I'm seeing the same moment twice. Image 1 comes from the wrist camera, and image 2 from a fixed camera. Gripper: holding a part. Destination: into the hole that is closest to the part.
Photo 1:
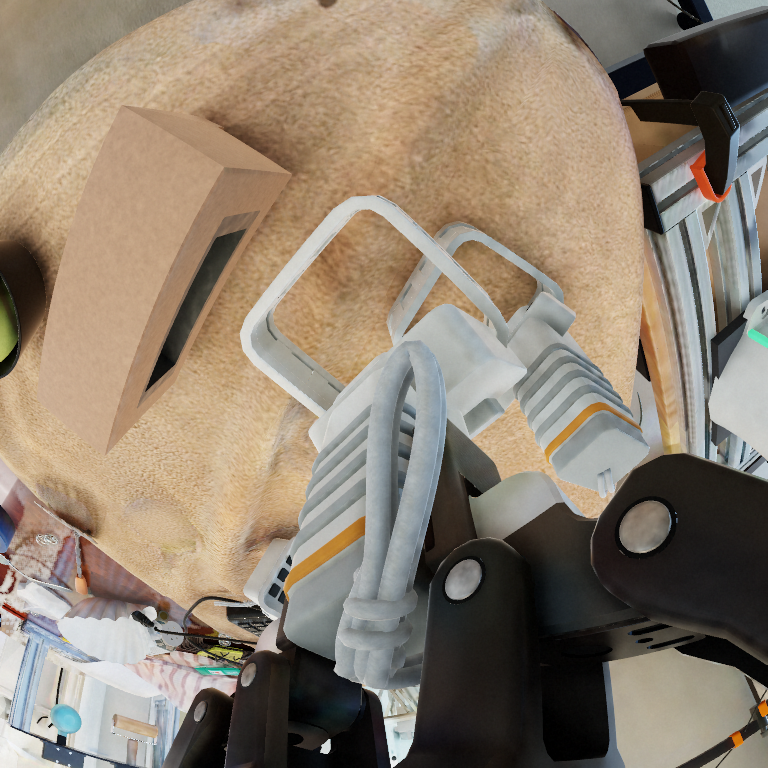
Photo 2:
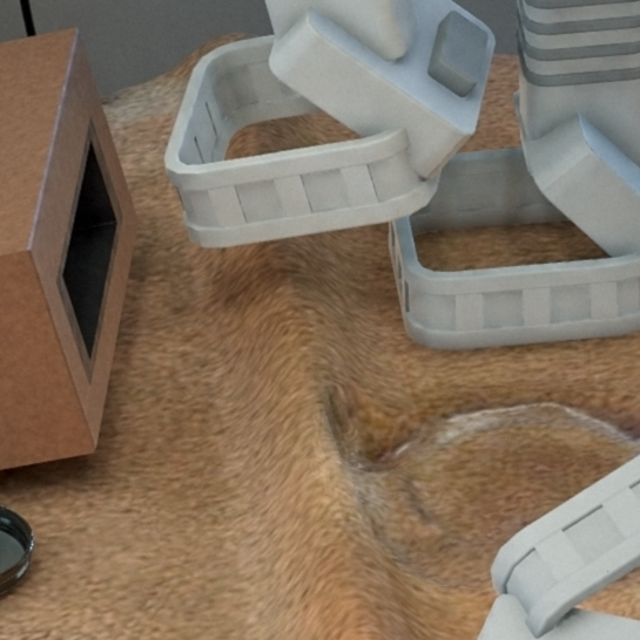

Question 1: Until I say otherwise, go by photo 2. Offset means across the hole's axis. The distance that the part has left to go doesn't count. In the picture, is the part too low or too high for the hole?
It's too high in the picture.
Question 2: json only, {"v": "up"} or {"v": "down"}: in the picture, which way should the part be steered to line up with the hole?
{"v": "down"}
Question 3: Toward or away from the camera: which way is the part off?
Away from the camera
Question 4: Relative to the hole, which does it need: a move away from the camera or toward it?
toward
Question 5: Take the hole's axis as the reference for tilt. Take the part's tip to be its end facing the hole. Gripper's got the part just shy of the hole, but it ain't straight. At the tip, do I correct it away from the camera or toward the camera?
Toward
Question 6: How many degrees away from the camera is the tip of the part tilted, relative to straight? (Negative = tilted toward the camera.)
5.0°
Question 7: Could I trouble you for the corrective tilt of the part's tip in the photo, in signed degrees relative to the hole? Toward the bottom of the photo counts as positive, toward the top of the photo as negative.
+1.6°
